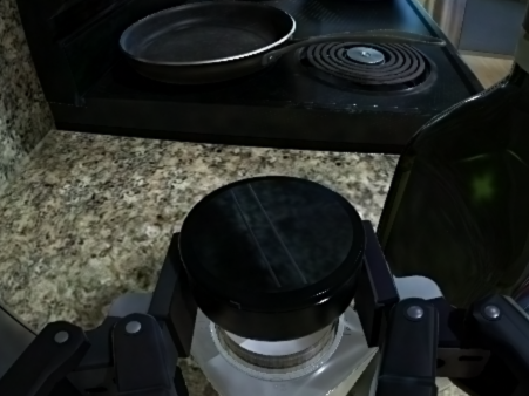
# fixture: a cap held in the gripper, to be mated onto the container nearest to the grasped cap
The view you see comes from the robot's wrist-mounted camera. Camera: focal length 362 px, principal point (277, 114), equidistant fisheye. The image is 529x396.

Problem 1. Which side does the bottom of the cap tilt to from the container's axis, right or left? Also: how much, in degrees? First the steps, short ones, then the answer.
Bottom at (273, 269)
10 mm back along its center line: (272, 249)
If it were straight, that would be at (272, 252)
The difference has a component of 0.2 px right
At about 3.3 px/mm, that's 0.2 / 3.3 = 0.1 mm
Its top leans asin(0.1 / 10) = 1° that way, so its bottom points left
Answer: left, 1 deg
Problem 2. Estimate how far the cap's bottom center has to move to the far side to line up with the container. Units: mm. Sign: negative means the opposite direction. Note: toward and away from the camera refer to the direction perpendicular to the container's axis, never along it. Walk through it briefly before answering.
Bottom at (273, 269), container at (275, 299)
Gap along the axis ≈ 23.9 mm
Pushed straight on, it lands at (275, 301)
Its miss has a component of 2.0 px to the near side
Scale that way ≈ 2.28 px/mm
Offset = 2.0 / 2.28 = 0.9 mm
Answer: 0.9
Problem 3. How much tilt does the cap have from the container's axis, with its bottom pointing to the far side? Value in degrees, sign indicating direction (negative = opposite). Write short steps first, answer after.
If it were straight, the cap would be seen about 32° from end-on
It's seen about 39° from end-on
Its top leans 39 - 32 = 7° to the far side, so its bottom points to the near side
Answer: -7
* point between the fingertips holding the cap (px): (273, 243)
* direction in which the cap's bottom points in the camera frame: [0.02, 0.90, 0.44]
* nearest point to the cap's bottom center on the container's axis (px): (274, 267)
